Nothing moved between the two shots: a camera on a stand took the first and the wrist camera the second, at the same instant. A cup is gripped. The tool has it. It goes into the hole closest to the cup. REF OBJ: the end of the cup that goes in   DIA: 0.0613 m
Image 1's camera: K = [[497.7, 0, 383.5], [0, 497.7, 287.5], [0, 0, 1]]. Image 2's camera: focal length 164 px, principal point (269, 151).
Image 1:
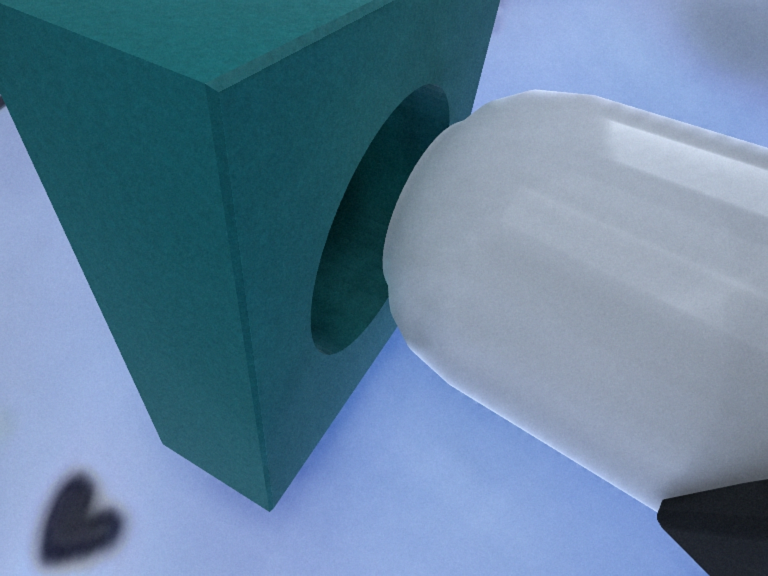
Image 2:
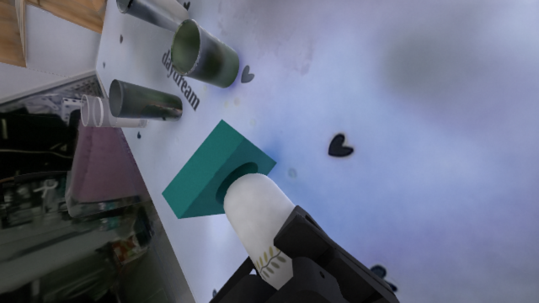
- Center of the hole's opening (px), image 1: (388, 228)
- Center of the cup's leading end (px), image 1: (433, 209)
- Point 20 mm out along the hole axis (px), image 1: (469, 263)
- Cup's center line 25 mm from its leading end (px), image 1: (540, 258)
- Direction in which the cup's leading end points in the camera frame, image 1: [-0.82, -0.45, 0.36]
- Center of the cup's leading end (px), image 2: (241, 185)
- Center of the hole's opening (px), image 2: (238, 183)
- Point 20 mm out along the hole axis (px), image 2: (249, 194)
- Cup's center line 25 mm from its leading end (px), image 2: (254, 202)
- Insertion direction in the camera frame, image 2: [-0.71, -0.56, 0.42]
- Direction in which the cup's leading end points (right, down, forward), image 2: [-0.61, -0.64, 0.47]
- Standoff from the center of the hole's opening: 8 mm
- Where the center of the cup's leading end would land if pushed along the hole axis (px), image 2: (236, 180)
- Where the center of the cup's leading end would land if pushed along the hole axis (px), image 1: (398, 195)

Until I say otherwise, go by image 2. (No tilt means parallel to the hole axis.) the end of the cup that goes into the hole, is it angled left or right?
right

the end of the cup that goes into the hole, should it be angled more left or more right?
left

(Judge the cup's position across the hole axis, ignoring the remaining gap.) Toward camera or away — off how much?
8 mm toward the camera.

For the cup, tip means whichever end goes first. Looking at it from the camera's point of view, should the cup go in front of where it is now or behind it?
behind

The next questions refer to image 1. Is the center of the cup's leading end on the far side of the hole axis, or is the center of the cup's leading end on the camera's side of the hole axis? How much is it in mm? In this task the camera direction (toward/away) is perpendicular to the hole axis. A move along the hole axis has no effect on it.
3 mm to the camera's side

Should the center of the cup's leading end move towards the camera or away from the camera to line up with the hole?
Away
